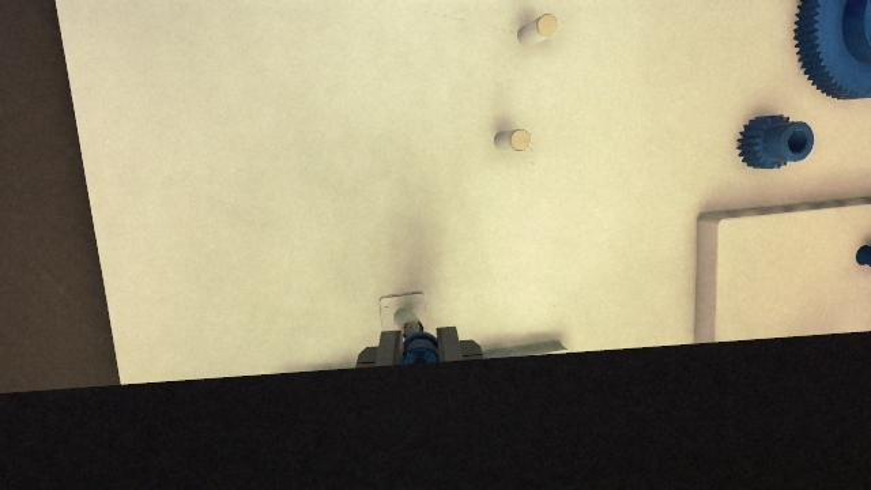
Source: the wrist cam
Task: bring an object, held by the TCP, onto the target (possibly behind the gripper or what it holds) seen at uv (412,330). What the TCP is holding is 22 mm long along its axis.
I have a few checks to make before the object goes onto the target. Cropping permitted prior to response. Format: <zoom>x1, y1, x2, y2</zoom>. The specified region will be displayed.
<zoom>360, 280, 500, 420</zoom>
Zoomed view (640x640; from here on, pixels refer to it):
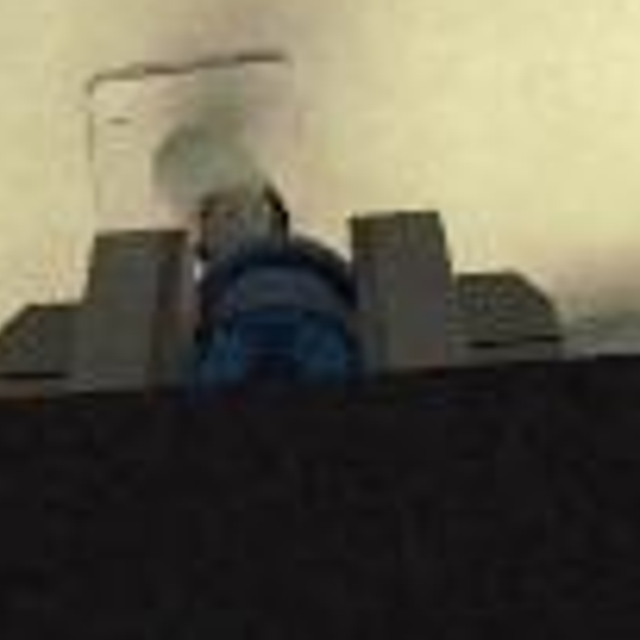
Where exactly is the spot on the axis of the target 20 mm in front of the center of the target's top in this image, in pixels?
[298, 316]
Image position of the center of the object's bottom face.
[279, 315]
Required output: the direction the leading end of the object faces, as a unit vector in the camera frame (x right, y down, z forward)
[-0.02, -0.19, 0.98]
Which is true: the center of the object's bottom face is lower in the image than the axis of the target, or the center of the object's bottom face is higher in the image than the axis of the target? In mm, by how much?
lower, 6.2 mm
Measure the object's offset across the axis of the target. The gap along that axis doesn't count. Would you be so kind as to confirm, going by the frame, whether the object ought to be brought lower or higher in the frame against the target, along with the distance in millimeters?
Higher, 6.2 mm
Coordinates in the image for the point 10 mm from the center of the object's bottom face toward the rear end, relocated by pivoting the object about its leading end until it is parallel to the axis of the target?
[309, 362]
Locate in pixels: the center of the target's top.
[240, 228]
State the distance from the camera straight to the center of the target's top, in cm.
20.1 cm
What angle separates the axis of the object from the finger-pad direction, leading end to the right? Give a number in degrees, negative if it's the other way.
1
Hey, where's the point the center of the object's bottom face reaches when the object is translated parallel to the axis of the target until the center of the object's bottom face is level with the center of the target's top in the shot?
[270, 302]
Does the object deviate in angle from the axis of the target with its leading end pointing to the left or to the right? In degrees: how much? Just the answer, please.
right, 13 deg
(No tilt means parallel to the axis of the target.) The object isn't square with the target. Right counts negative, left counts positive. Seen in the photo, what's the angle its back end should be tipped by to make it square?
-13°
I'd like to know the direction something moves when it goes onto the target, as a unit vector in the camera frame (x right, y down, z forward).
[-0.24, -0.16, 0.96]
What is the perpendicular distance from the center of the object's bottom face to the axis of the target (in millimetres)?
6.6 mm
